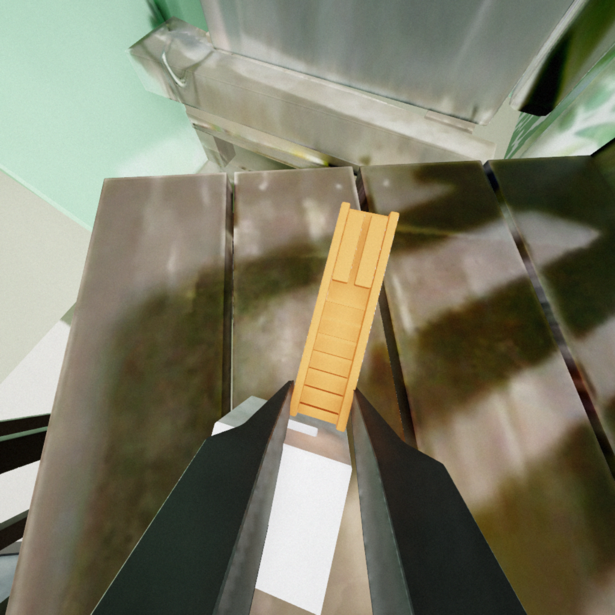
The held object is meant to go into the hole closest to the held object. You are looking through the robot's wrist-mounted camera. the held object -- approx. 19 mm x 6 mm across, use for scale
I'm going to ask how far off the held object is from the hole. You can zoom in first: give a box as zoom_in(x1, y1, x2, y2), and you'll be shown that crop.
zoom_in(220, 170, 520, 470)
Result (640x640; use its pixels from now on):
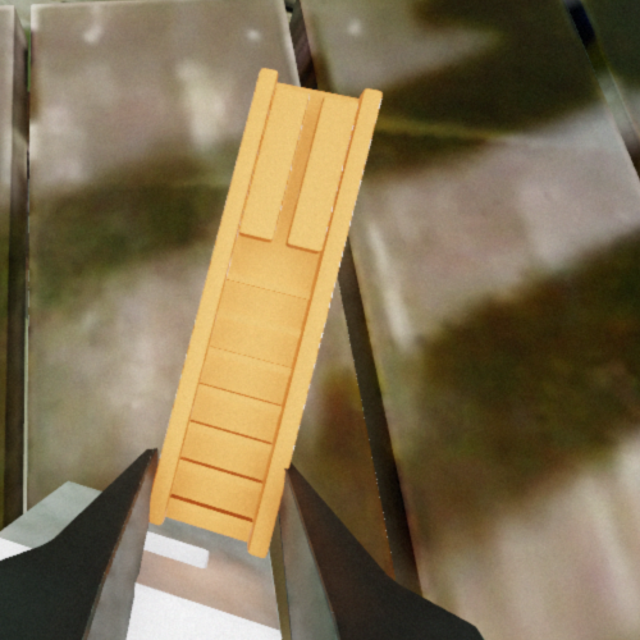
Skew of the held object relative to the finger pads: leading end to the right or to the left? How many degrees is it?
11° left
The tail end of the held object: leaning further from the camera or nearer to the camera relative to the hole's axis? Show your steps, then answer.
Leading end at [204, 532]
50 mm back along its center line: [284, 220]
If it were straight, that would be at [277, 224]
The difference has a component of 6.0 px nearer to the camera
At about 1.81 px/mm, that's 6.0 / 1.81 = 3.3 mm
Its tail end leans asin(3.3 / 50) = 4° that way, so its leading end points further from the camera
Answer: nearer
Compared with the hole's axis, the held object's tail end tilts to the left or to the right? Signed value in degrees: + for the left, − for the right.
-1
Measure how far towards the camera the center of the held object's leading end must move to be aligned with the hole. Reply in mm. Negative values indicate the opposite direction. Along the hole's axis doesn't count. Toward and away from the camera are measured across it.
-0.5
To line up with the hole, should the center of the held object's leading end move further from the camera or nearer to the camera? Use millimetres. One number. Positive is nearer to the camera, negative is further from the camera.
-0.5
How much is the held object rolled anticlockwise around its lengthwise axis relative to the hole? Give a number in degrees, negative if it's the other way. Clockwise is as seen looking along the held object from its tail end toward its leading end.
2
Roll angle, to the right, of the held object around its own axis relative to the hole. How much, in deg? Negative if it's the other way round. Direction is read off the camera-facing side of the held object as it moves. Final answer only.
2
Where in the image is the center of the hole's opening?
[147, 540]
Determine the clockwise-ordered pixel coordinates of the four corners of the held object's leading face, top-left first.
[149, 506], [264, 542], [266, 561], [142, 522]
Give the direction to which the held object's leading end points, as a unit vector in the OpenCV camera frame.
[-0.25, 0.97, -0.03]
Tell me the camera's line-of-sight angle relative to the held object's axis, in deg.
66
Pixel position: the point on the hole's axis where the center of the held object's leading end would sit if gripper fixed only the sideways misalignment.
[153, 516]
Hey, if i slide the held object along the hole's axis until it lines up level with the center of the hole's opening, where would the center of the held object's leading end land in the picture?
[198, 557]
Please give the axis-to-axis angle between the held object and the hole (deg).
4
